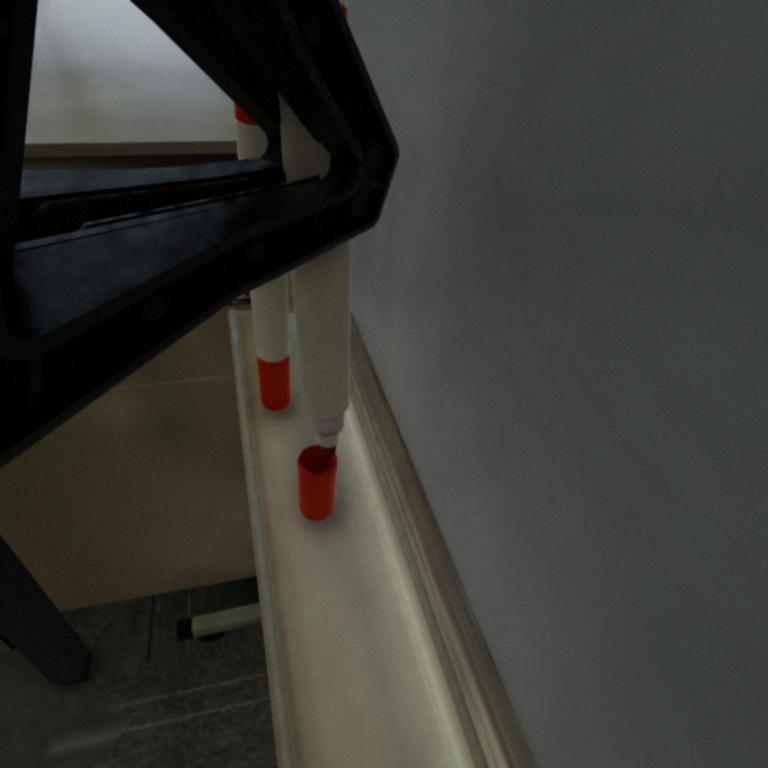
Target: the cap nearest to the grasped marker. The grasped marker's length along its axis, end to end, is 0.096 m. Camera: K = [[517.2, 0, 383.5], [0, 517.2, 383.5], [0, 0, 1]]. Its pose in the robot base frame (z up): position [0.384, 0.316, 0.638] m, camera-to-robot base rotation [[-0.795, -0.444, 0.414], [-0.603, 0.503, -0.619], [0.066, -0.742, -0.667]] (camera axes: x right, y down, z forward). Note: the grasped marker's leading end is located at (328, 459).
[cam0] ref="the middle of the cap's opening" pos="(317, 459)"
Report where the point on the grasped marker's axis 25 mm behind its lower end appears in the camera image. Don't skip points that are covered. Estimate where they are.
(325, 387)
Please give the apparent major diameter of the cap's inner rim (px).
34 px
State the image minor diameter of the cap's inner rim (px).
26 px
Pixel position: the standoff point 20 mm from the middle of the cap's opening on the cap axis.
(315, 406)
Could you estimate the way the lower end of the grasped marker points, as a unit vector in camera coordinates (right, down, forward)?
[-0.04, 0.74, 0.67]
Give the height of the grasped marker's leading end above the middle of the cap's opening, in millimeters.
3.7 mm
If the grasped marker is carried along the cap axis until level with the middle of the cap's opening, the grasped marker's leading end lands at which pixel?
(328, 468)
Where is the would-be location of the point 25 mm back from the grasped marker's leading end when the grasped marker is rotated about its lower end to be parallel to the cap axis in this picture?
(328, 388)
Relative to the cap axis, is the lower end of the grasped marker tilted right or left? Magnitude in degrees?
right, 1°
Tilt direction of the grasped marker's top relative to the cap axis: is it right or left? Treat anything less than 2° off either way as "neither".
neither
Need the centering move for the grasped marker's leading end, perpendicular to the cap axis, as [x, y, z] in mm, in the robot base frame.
[4.3, -0.2, 0.0]
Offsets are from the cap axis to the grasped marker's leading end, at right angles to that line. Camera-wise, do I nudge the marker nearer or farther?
farther
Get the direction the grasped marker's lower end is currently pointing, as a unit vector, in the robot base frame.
[-0.02, -0.01, -1.00]
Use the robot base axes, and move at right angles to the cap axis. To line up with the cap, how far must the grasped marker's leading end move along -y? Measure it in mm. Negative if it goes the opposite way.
0.2
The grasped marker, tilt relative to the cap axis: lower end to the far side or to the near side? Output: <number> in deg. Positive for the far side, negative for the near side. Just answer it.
0
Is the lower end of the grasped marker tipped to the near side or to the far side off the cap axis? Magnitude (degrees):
0°
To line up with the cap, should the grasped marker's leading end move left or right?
left
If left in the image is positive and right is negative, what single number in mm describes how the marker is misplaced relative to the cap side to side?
-3.0 mm
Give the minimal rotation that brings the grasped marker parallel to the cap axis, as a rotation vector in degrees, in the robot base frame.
[1, -1, 0]
